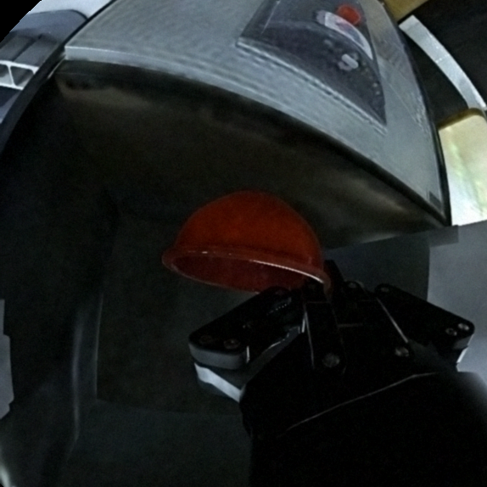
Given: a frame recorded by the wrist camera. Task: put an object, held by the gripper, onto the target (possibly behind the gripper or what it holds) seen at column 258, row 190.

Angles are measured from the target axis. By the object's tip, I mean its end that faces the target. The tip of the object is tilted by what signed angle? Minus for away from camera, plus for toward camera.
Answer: -6°
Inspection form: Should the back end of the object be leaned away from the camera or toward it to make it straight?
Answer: The back end should be leaned 6° away from the camera.
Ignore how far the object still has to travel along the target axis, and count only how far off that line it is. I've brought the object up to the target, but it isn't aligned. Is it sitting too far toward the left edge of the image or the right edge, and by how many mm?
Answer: The right edge, 1 mm
